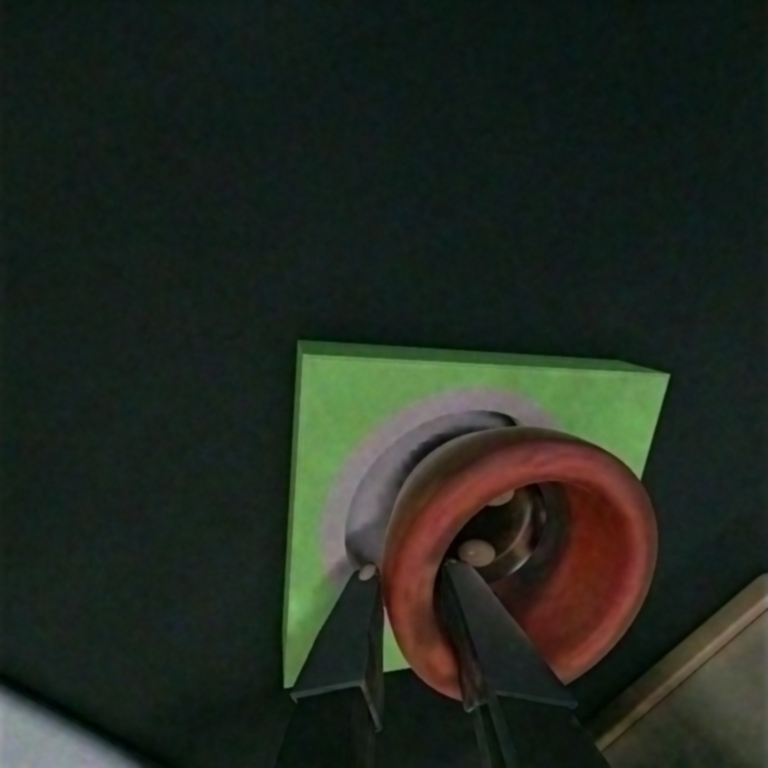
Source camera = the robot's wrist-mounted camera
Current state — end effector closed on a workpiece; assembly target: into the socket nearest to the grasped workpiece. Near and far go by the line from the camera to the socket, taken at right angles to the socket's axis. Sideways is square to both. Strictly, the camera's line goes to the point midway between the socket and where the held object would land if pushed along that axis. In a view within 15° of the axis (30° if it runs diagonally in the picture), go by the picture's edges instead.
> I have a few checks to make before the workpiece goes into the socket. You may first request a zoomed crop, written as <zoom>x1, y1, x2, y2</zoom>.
<zoom>320, 280, 740, 700</zoom>
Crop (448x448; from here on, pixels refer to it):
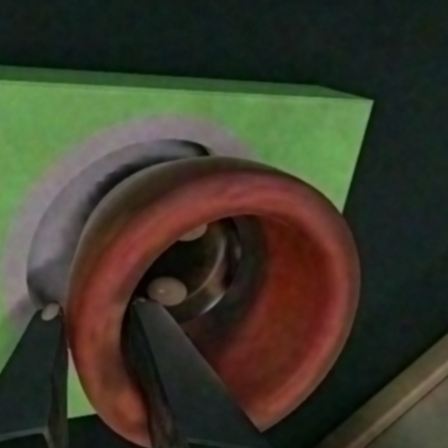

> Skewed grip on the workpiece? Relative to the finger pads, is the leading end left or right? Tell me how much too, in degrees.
14° left

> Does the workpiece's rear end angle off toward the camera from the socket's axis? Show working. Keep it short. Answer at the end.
If it were straight, the workpiece would be seen about 42° from end-on
It's seen about 39° from end-on
Its rear end leans 42 - 39 = 3° toward the camera, so its leading end points away from the camera
So: yes

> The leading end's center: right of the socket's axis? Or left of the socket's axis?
right
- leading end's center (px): [166, 249]
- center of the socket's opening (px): [149, 256]
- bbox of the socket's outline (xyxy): [26, 138, 257, 359]
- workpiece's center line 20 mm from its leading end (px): [203, 291]
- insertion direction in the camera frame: [-0.25, -0.26, 0.93]
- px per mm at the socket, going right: 3.5
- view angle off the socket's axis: 42°
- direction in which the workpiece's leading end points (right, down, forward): [-0.24, -0.21, 0.95]
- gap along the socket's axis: 2.5 mm
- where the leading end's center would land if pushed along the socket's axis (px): [162, 244]
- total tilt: 3°
